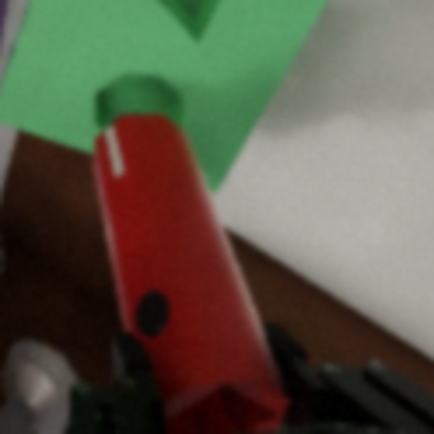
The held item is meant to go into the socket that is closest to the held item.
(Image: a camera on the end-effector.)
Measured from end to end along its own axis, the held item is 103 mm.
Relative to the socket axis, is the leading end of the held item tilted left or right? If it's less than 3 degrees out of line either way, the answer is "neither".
left
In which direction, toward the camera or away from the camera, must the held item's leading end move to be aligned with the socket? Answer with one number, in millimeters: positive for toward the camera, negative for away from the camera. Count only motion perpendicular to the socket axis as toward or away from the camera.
-5.0
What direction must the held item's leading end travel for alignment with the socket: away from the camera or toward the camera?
away
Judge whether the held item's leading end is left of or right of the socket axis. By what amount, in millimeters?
3.4 mm left
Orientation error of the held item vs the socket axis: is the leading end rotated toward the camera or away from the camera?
toward
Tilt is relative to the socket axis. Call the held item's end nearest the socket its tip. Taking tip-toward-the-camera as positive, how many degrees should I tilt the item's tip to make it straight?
-5 degrees
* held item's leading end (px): x=131, y=120
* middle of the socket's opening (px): x=139, y=111
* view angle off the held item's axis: 45 degrees
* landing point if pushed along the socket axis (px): x=130, y=101
